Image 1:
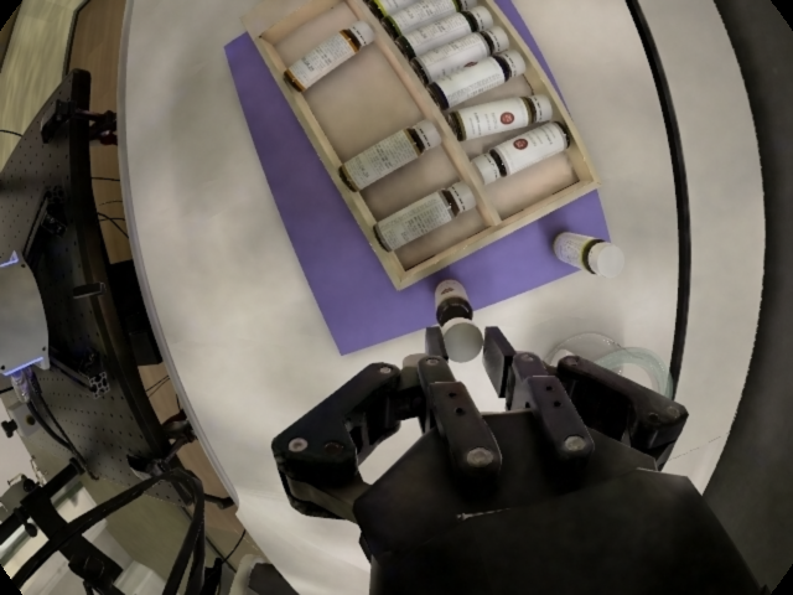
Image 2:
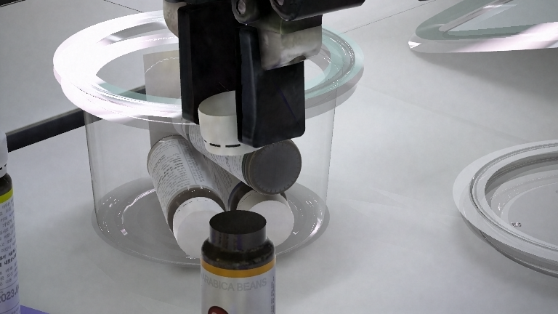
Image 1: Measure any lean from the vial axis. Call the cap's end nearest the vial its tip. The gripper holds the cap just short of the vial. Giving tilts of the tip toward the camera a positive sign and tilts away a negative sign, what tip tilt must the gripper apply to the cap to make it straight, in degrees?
+5.5°

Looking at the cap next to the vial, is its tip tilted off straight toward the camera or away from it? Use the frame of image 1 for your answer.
Its tip is tilted off away from the camera.

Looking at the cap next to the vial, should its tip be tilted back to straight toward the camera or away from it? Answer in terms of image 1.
Its tip should be tilted back toward the camera.

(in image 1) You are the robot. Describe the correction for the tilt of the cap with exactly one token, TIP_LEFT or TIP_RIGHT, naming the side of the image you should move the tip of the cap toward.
TIP_RIGHT
